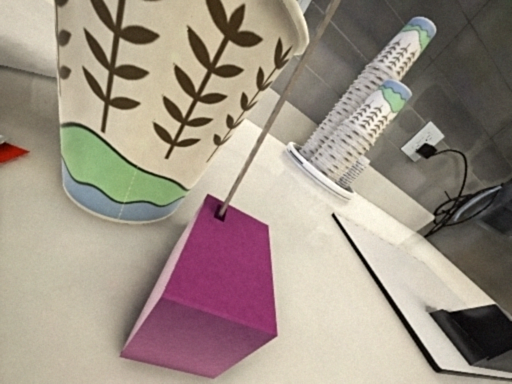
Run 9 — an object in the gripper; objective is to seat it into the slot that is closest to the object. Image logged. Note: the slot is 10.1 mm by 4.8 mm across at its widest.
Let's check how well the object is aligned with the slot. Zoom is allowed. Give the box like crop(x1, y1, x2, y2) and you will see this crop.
crop(170, 150, 280, 260)
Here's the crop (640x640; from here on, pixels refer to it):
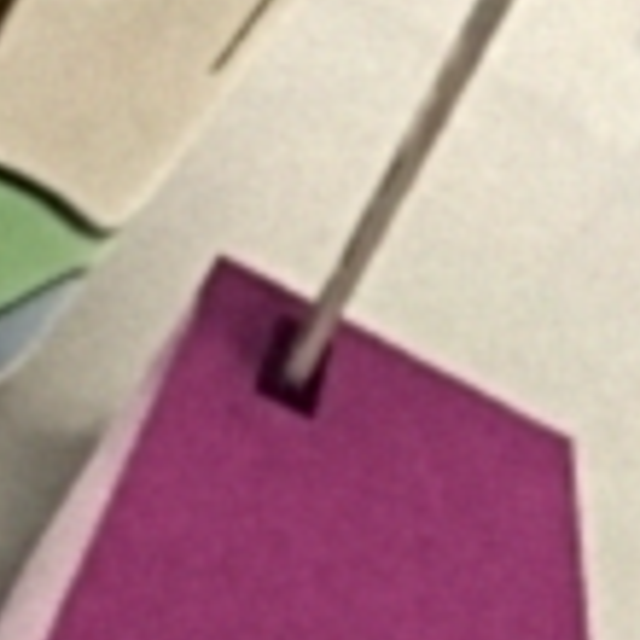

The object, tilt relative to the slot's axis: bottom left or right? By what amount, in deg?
Right, 5.2°

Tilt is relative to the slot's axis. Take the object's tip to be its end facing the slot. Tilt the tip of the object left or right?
Left

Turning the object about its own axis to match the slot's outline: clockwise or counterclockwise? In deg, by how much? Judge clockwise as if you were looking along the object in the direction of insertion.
Counterclockwise, 1.8°

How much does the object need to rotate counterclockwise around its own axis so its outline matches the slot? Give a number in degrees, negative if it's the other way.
1.8

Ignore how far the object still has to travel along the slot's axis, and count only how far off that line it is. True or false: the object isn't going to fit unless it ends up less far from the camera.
False

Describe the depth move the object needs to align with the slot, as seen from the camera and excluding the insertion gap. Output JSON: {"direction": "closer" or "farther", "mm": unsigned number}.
{"direction": "farther", "mm": 3.0}
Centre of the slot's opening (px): (295, 364)
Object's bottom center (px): (292, 373)
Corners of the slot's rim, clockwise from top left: (278, 311), (333, 339), (313, 421), (252, 391)
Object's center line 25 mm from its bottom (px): (447, 86)
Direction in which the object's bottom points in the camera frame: [-0.47, 0.75, 0.47]
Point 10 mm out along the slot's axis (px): (362, 268)
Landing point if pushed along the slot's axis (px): (283, 385)
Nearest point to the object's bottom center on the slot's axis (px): (303, 351)
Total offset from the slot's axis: 3.0 mm
